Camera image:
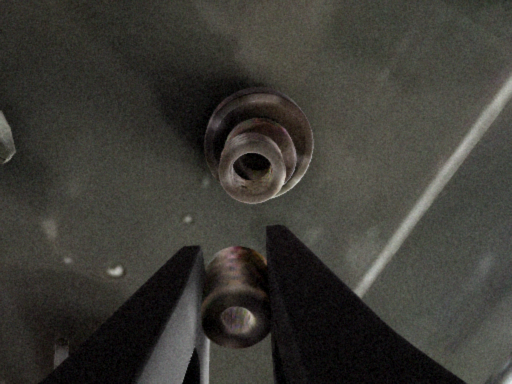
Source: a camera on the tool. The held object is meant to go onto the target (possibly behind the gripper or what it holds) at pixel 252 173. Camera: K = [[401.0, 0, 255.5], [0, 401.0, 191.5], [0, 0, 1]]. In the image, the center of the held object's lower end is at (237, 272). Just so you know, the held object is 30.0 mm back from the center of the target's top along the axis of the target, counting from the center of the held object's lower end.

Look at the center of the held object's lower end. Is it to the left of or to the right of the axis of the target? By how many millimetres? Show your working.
Leading end at (237, 272), target at (252, 173)
Gap along the axis ≈ 30.0 mm
Pushed straight on, it lands at (238, 203)
Its miss has a component of 14.8 px to the left
Scale that way ≈ 4.2 px/mm
Offset = 14.8 / 4.2 = 3.5 mm
Answer: 3.5 mm left

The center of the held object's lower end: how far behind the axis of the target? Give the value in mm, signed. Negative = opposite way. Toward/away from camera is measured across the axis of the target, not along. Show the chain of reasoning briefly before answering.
Leading end at (237, 272), target at (252, 173)
Gap along the axis ≈ 30.0 mm
Pushed straight on, it lands at (238, 203)
Its miss has a component of 28.8 px away from the viewer
Scale that way ≈ 3.91 px/mm
Offset = 28.8 / 3.91 = 7.4 mm
Answer: 7.4

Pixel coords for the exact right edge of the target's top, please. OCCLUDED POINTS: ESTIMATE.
(286, 172)

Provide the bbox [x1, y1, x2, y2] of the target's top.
[218, 141, 286, 204]

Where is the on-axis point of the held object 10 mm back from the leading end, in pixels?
(237, 311)

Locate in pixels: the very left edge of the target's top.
(218, 174)

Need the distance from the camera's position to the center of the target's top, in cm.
9.4 cm

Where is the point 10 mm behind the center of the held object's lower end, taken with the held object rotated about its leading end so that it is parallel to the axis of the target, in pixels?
(237, 310)
